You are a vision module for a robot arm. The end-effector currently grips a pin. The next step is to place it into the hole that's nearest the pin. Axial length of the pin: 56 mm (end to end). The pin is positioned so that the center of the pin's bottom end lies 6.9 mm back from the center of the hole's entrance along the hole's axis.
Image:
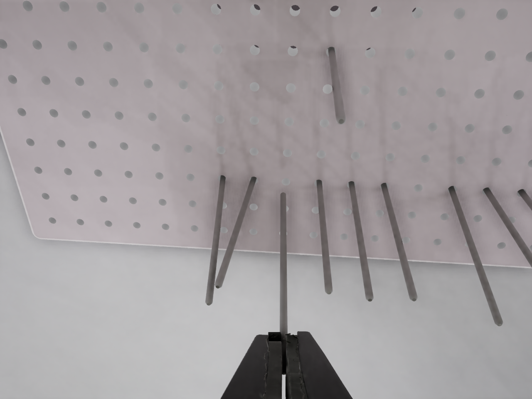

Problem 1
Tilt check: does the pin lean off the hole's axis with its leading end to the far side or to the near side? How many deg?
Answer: 9° to the near side
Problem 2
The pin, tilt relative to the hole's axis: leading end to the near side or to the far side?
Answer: Near side
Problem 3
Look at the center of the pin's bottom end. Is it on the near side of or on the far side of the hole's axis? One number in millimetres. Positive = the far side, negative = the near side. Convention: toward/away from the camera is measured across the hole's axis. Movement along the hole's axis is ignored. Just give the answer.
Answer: 0.0
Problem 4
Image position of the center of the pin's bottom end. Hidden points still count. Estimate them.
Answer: [283, 193]
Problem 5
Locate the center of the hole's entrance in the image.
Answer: [285, 181]
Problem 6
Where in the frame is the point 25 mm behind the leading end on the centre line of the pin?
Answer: [283, 257]
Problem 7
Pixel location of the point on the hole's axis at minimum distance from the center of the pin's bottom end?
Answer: [284, 193]
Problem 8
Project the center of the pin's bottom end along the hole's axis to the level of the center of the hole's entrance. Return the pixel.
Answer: [284, 181]
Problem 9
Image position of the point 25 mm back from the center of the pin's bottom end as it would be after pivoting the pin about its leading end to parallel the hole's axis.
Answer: [277, 245]
